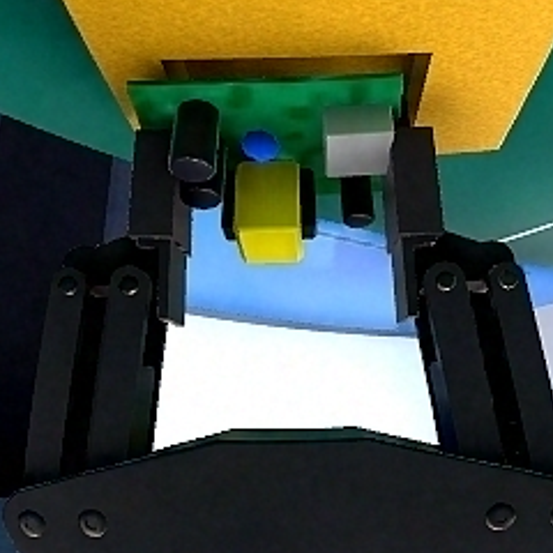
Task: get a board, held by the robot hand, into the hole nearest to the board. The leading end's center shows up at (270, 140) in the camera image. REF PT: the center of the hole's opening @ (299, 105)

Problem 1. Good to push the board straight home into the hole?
No. Tilt the board's back end 13 degrees away from the camera, pivoting on its leading end. Shift the board 0.0056 m right and 0.0017 m away from the camera. Then push it straight in.

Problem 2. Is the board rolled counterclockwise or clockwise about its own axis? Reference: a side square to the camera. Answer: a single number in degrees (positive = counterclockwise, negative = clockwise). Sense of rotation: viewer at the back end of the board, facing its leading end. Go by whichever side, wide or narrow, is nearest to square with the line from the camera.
+5

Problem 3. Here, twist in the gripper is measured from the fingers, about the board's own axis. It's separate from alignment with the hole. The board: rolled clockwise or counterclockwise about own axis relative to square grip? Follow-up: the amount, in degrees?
2 degrees counterclockwise

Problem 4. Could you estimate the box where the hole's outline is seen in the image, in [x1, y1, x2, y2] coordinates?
[160, 52, 432, 143]

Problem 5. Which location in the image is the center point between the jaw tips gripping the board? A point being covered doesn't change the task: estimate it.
(286, 155)

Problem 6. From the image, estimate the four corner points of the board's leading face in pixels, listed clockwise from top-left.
(126, 79), (402, 71), (391, 185), (166, 192)

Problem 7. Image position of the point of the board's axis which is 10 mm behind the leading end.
(270, 184)

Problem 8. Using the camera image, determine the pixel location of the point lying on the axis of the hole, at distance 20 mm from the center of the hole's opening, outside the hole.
(301, 199)

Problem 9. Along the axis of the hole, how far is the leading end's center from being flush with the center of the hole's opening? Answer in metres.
0.0087 m

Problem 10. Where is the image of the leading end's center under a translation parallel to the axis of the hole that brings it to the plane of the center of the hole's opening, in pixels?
(271, 101)
